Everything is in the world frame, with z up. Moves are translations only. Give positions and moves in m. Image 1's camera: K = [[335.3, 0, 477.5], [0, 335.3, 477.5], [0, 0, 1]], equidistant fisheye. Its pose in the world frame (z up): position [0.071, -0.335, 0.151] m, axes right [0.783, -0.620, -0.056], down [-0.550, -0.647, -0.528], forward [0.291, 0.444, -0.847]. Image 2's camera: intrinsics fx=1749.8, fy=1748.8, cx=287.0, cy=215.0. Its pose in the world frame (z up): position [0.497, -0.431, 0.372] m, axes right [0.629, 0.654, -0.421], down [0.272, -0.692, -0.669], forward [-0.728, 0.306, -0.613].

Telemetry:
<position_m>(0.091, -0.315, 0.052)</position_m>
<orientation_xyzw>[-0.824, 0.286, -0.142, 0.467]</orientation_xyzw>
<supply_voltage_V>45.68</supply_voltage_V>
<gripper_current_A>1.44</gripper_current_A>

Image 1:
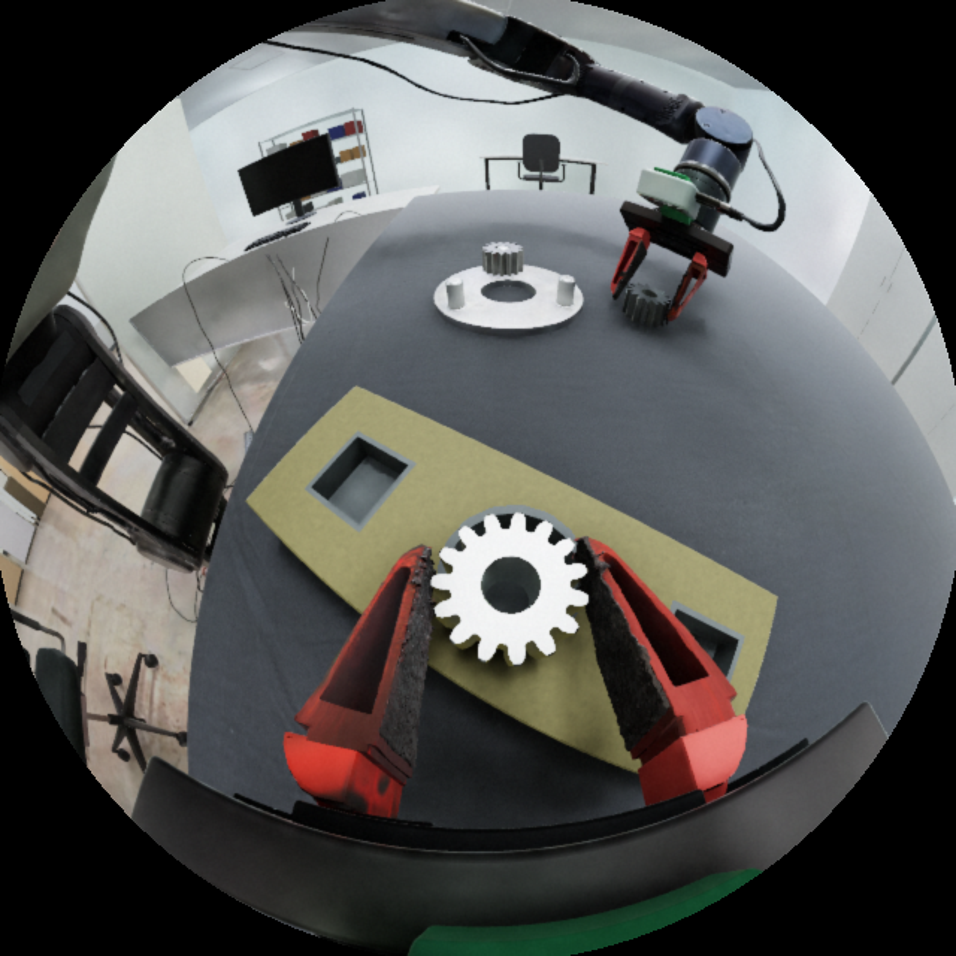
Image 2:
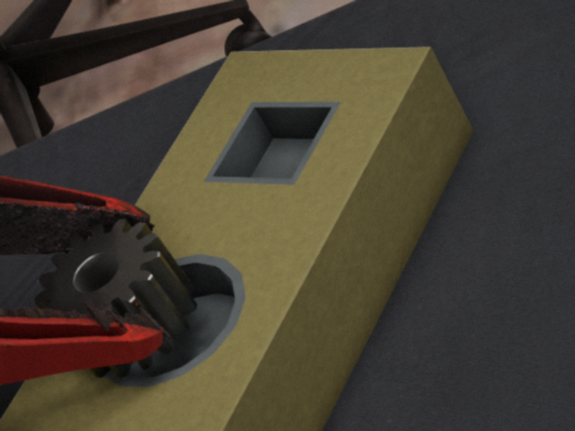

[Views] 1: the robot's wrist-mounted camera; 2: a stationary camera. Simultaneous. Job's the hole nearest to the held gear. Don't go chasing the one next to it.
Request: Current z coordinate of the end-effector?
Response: 0.052 m
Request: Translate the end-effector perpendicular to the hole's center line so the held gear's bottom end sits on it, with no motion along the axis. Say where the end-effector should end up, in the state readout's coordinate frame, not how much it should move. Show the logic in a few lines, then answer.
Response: Now at (0.091, -0.315, 0.052)
Move by (0.009, 0.007, 0.000)
x: 0.091 + 0.009 = 0.100
y: -0.315 + 0.007 = -0.308
z: 0.052 + 0.000 = 0.052
Answer: (0.100, -0.308, 0.052)
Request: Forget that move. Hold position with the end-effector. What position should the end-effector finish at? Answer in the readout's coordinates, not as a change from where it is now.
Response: (0.091, -0.315, 0.052)
